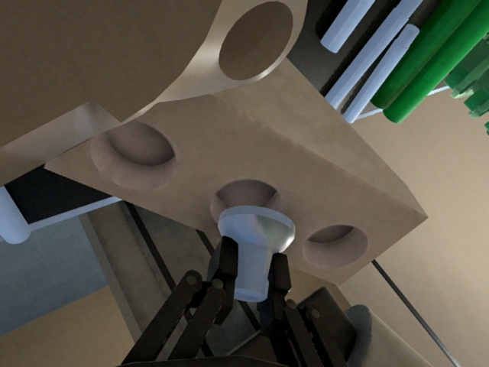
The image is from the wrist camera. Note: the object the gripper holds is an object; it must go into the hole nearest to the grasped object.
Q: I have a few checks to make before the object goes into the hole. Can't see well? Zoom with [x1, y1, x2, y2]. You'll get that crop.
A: [170, 110, 370, 310]
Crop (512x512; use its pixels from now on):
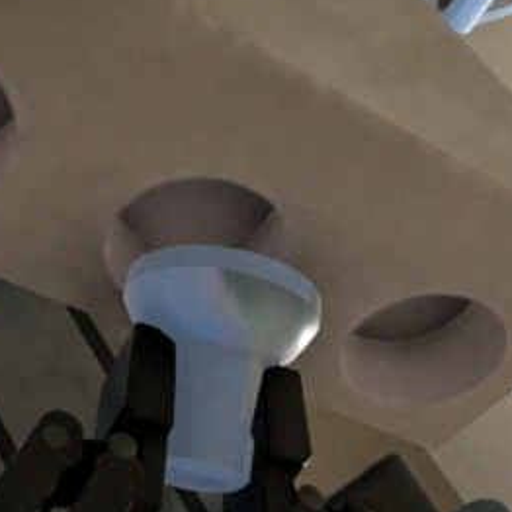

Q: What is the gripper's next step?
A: Tilt the object's tail end 12 degrees right and 19 degrees towards the camera, pivoting on its leading end. Move the object 0.0045 m left. Then guide it straight in.
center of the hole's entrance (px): [196, 252]
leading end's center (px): [223, 293]
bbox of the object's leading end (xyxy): [128, 244, 320, 333]
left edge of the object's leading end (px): [128, 281]
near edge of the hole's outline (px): [191, 177]
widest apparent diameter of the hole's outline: 186 px
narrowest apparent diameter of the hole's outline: 139 px
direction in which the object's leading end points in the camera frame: [0.16, -0.83, 0.53]
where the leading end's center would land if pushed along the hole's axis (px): [220, 251]
